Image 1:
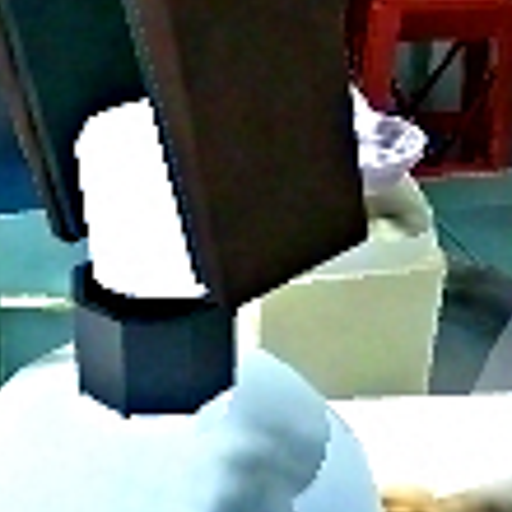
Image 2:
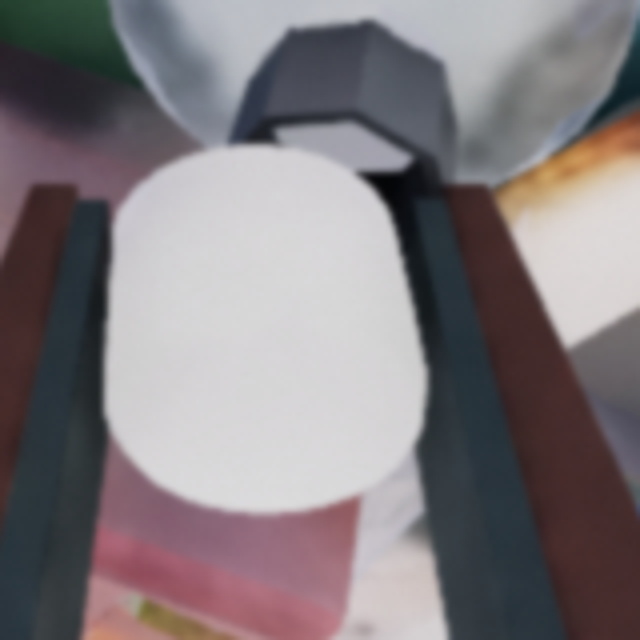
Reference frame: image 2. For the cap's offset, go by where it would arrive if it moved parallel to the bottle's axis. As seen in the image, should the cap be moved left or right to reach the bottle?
Right
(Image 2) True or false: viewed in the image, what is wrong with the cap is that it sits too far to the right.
False
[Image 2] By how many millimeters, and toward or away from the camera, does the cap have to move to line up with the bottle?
4.0 mm toward the camera.
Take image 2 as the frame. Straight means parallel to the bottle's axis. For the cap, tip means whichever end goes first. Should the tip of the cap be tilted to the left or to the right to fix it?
The tip should be tilted to the right.
